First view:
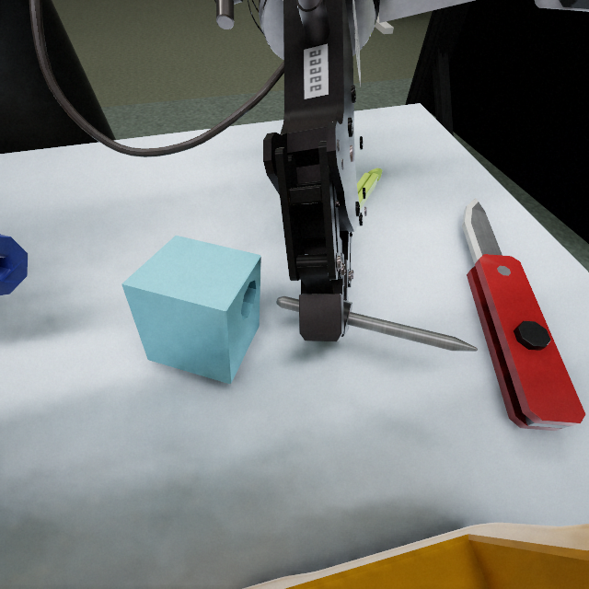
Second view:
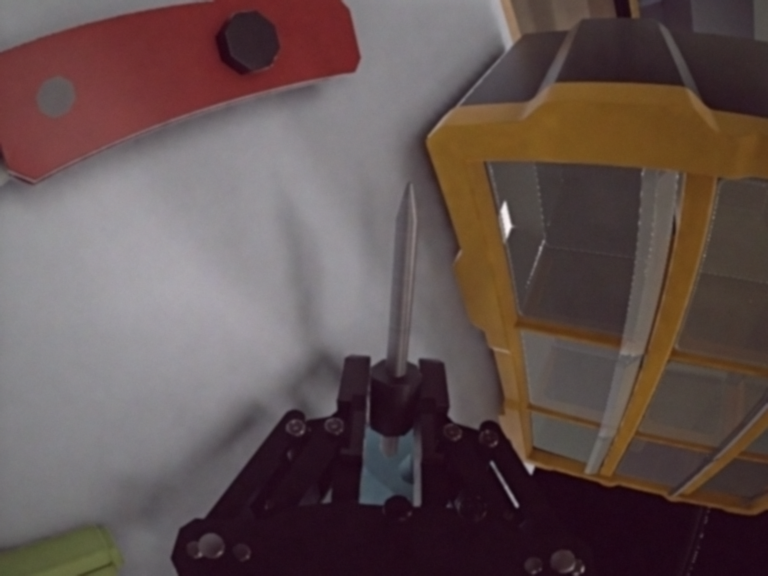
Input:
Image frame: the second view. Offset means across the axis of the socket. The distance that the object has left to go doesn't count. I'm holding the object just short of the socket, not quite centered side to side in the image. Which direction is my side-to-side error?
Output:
Leftward.

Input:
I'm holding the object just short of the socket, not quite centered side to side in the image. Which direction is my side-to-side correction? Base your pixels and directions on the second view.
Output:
Rightward.

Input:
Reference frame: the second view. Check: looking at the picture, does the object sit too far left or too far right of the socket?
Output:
Too far left

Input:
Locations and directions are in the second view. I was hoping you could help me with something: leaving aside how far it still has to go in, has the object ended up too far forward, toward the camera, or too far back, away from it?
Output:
forward

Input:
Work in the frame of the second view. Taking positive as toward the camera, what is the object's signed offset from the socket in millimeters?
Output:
+1.7 mm

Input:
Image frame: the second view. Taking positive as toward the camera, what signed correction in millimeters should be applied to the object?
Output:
-1.7 mm

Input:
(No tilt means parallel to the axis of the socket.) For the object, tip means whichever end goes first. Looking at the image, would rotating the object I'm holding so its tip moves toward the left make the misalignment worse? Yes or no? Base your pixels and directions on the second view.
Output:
Yes
